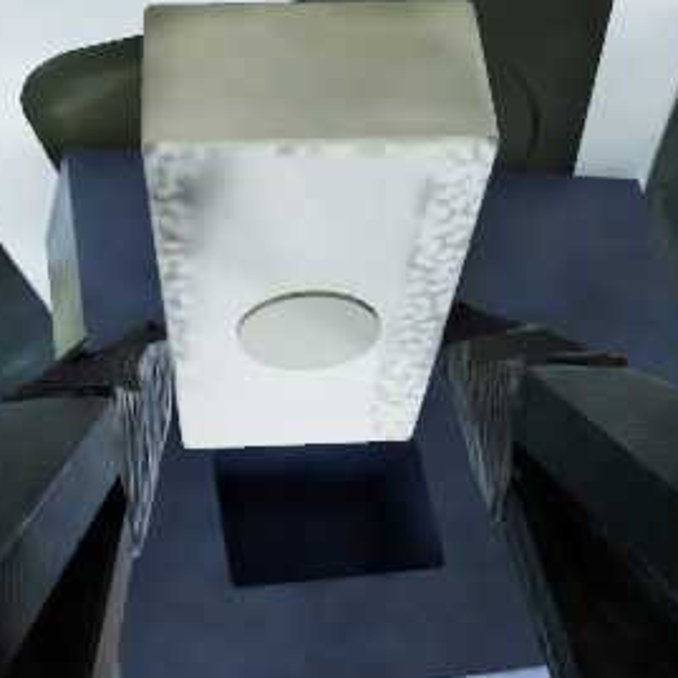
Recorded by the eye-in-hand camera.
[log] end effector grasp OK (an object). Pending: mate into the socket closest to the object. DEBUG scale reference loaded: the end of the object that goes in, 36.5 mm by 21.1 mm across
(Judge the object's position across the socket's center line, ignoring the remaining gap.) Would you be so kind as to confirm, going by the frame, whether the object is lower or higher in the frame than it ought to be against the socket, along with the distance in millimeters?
Higher, 10 mm

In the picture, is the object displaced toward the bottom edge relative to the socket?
No

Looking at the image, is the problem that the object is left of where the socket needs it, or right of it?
It's left of it.

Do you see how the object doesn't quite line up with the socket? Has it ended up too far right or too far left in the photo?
It's ended up too far left.

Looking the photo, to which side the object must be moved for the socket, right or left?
Right

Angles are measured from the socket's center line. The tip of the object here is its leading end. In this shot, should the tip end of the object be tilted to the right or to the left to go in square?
It should be tilted to the left.

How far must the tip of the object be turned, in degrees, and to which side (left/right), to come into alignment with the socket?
16 degrees, left

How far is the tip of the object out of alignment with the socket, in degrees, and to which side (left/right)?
16 degrees, right

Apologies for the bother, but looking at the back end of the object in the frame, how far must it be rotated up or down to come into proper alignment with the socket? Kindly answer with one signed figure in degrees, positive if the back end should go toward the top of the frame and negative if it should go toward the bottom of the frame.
-2°

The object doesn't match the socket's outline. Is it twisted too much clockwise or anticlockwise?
clockwise

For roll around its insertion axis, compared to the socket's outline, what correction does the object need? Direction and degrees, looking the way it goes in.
Counterclockwise 7°

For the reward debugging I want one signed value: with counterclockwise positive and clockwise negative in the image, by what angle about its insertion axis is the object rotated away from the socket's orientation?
-7°
